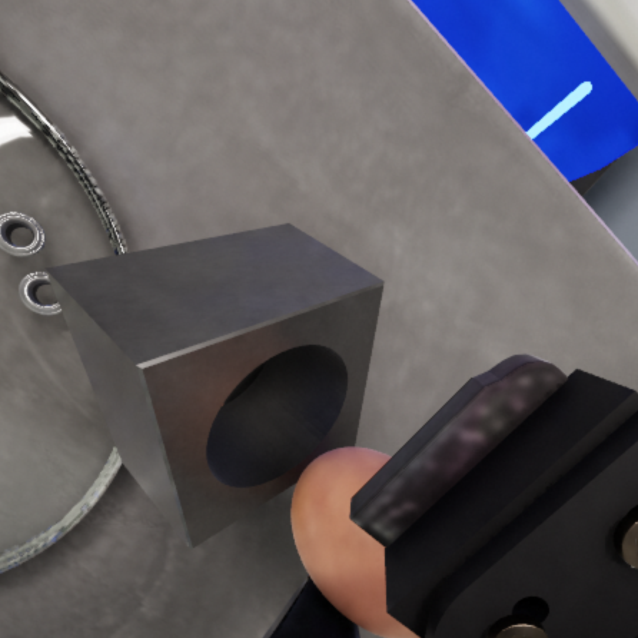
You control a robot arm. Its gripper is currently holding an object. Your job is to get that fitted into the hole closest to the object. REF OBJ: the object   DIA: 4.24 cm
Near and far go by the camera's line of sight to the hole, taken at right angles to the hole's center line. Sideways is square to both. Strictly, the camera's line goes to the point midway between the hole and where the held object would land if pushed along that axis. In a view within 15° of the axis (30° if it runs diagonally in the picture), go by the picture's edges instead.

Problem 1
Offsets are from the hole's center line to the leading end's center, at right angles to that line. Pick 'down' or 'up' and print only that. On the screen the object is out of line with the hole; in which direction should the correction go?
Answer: up
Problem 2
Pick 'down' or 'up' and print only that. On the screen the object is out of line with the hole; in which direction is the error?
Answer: down
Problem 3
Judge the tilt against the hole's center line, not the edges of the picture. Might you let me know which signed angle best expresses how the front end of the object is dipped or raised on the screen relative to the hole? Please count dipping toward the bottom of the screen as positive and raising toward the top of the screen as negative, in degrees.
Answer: -8°
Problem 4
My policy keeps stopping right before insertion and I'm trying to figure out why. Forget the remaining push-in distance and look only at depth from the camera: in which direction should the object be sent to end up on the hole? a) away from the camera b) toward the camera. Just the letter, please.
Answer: b
